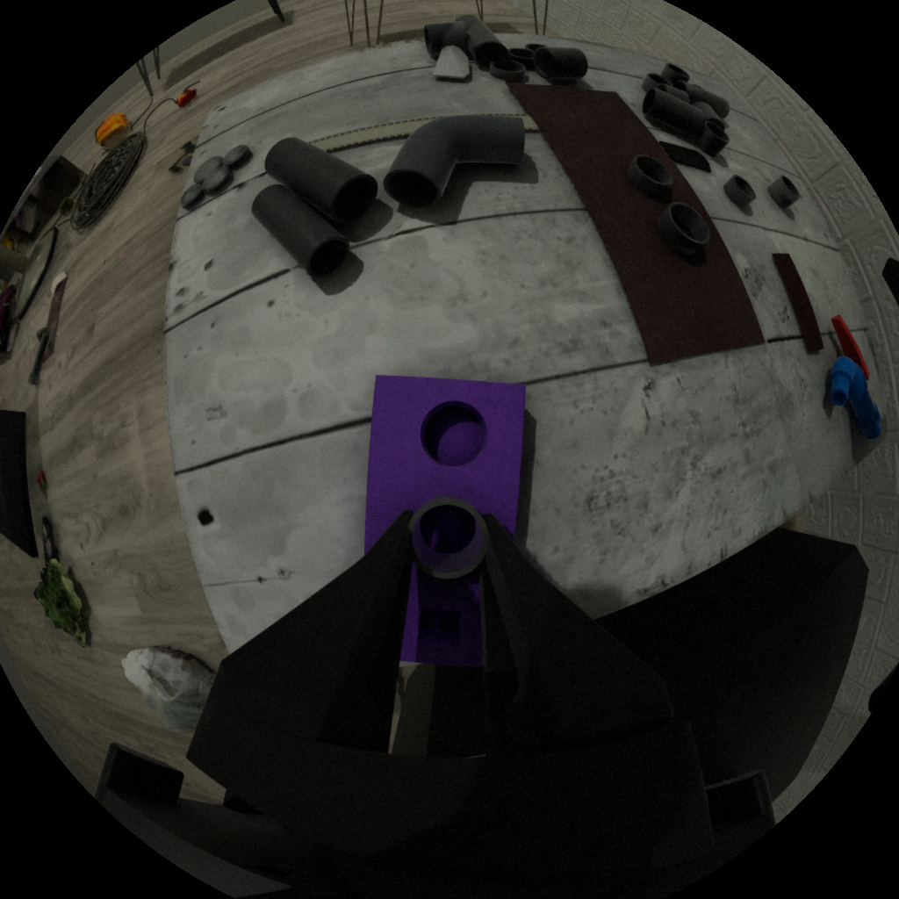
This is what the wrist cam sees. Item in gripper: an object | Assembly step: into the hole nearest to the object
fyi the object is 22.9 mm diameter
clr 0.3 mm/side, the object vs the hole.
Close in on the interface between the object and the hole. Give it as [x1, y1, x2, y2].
[370, 440, 540, 610]
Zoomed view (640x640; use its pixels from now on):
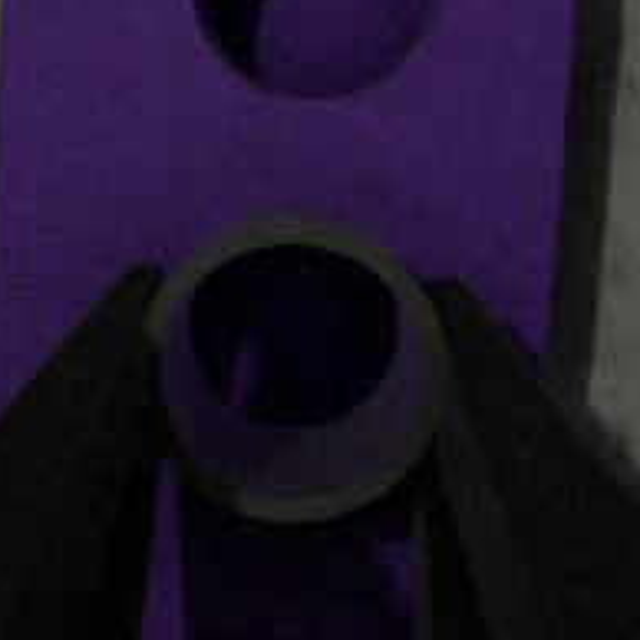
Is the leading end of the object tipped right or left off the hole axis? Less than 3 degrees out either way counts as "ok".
ok
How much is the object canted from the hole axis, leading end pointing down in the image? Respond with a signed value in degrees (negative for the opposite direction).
4
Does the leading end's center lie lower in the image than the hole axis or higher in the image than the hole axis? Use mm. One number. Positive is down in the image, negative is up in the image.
-5
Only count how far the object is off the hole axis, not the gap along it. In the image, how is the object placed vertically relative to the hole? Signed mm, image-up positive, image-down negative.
+5 mm
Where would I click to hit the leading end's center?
(293, 326)
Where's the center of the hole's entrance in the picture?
(288, 369)
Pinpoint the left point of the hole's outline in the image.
(164, 368)
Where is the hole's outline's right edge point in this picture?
(412, 369)
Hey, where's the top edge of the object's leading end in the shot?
(293, 202)
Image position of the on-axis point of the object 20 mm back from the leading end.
(291, 364)
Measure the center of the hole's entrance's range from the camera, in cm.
12.4 cm
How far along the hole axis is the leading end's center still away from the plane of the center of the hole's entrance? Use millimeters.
Can't tell exactly when looking along the axis: about 0 to 11 mm. A side view would settle it.
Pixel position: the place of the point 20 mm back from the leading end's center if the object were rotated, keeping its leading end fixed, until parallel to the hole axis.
(287, 381)
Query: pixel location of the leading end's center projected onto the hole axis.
(287, 378)
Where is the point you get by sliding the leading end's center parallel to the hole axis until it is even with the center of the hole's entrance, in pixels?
(294, 318)
